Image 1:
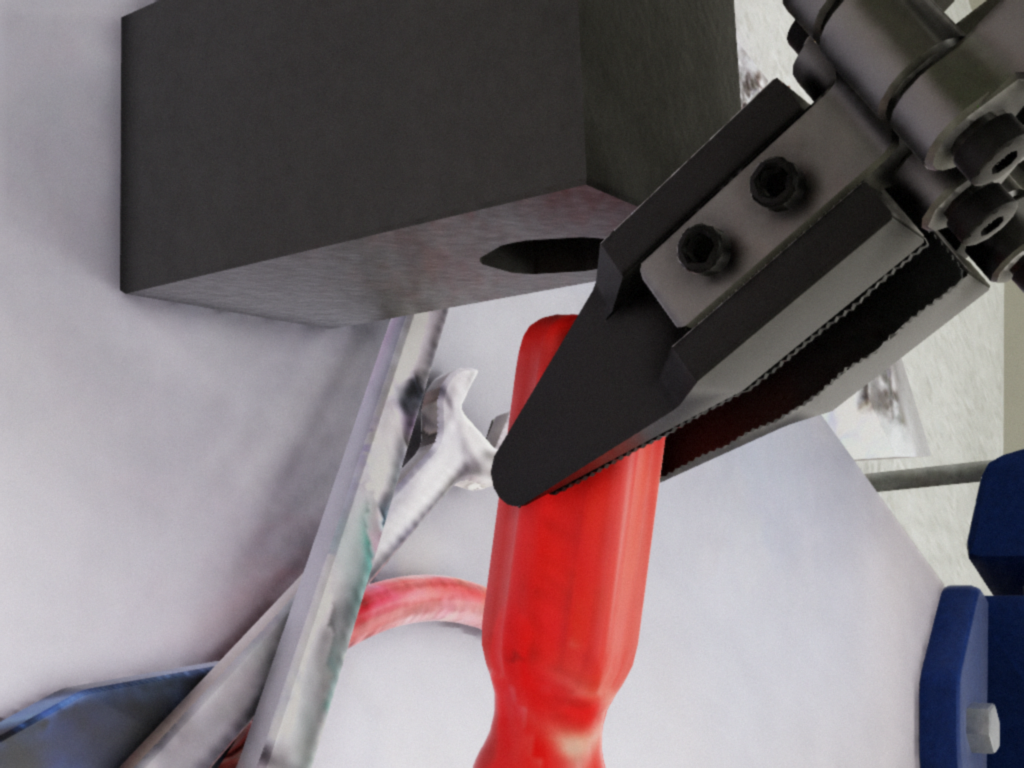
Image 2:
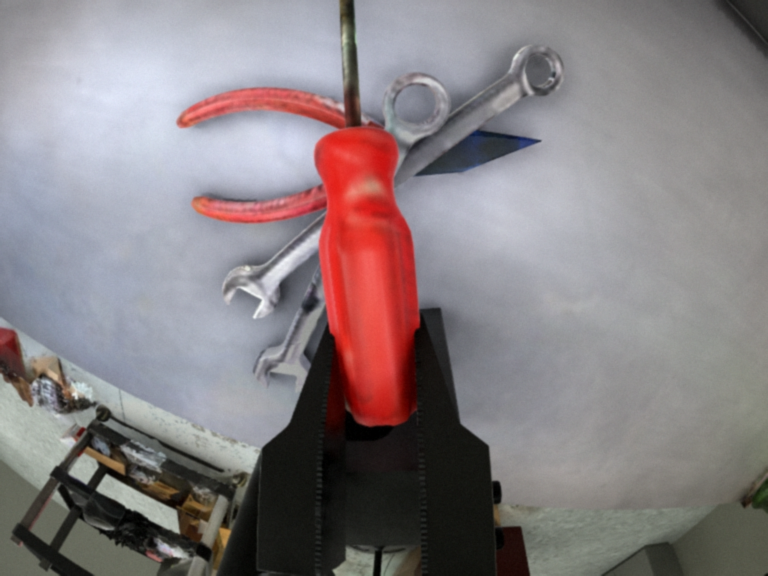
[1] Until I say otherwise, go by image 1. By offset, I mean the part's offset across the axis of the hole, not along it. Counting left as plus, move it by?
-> 6.0 mm
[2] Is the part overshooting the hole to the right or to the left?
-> right
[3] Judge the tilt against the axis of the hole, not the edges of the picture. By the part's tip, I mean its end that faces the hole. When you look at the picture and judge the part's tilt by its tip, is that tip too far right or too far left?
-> The tip is too far right.
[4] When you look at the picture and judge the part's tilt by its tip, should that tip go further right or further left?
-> The tip should go further left.
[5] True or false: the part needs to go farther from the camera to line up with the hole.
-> True
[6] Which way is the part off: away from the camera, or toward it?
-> toward
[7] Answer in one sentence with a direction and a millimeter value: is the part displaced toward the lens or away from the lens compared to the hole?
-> It is displaced 12.6 mm toward the lens.
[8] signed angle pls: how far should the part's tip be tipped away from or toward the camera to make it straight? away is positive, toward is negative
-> +6°
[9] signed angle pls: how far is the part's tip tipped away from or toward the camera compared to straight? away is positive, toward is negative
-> -6°
